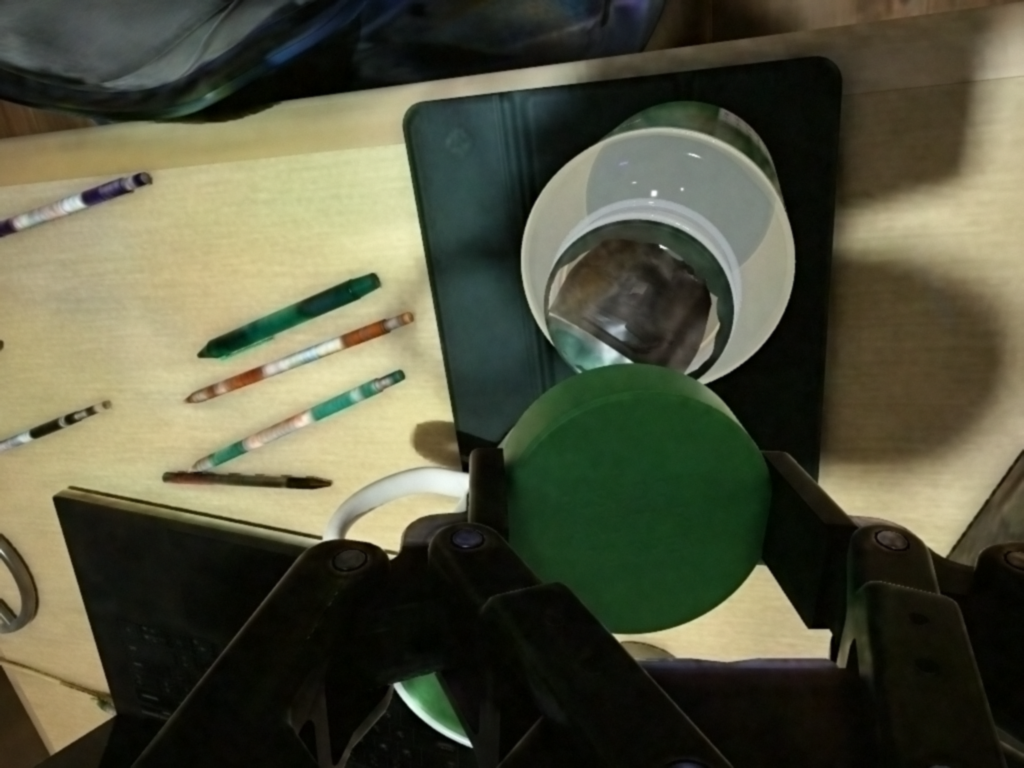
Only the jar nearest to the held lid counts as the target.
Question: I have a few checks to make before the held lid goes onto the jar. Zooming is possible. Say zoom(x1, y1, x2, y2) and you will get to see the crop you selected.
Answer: zoom(380, 140, 910, 670)
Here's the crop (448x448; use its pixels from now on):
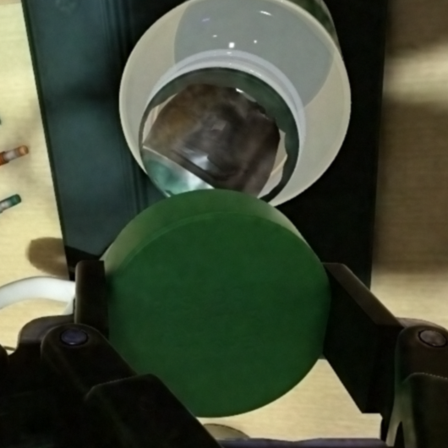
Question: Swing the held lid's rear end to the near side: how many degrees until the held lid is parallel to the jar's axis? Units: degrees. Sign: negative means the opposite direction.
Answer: -10
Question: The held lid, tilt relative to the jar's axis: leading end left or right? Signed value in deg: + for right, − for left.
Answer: -15
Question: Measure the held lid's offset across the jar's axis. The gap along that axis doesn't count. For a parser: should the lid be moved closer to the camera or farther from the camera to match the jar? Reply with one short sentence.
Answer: It should be moved closer to the camera.
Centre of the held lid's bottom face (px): (205,290)
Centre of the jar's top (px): (215,147)
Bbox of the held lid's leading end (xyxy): [99, 188, 311, 381]
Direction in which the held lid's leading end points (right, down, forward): [-0.02, -0.32, 0.95]
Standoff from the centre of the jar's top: 29.7 mm
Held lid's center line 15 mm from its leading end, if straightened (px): (198,321)
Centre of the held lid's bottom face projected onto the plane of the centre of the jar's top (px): (218,240)
